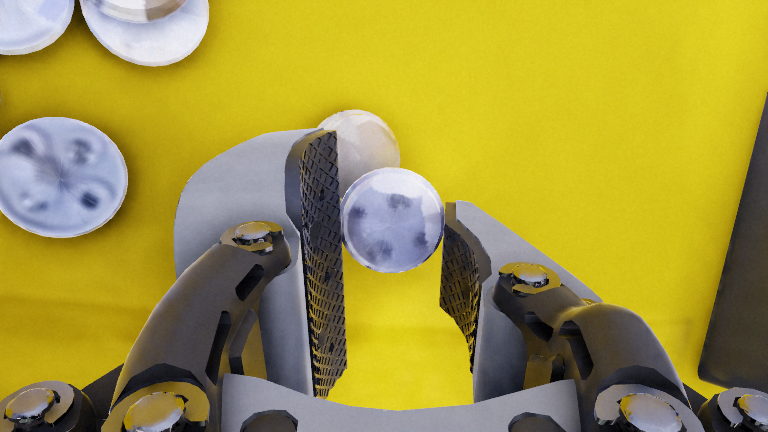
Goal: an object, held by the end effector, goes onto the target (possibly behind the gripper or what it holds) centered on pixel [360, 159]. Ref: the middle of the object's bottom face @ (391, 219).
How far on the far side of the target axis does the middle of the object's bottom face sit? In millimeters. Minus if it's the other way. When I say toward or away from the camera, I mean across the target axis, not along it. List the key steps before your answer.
Leading end at (391, 219), target at (360, 159)
Gap along the axis ≈ 13.1 mm
Pushed straight on, it lands at (371, 212)
Its miss has a component of 21.4 px away from the camera
Scale that way ≈ 3.5 px/mm
Offset = 21.4 / 3.5 = 6.1 mm
So: 6.1
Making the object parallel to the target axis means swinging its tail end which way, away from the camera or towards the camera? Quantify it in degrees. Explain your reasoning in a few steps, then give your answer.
Leading end at (391, 219)
10 mm back along its center line: (392, 229)
If it were straight, that would be at (409, 225)
The difference has a component of 13.3 px towards the camera
At about 3.91 px/mm, that's 13.3 / 3.91 = 3.4 mm
Its tail end leans asin(3.4 / 10) = 20° that way, so its leading end points away from the camera
So: 20° away
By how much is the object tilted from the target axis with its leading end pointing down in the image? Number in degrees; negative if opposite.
-10
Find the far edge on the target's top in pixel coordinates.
(400, 168)
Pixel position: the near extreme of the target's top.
(318, 149)
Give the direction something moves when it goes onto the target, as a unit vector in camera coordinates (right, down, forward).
[-0.40, -0.13, 0.91]
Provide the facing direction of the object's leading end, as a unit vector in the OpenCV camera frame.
[-0.02, -0.23, 0.97]
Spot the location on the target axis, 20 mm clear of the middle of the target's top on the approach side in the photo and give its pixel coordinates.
(392, 162)
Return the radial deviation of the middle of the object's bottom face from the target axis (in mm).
14.6
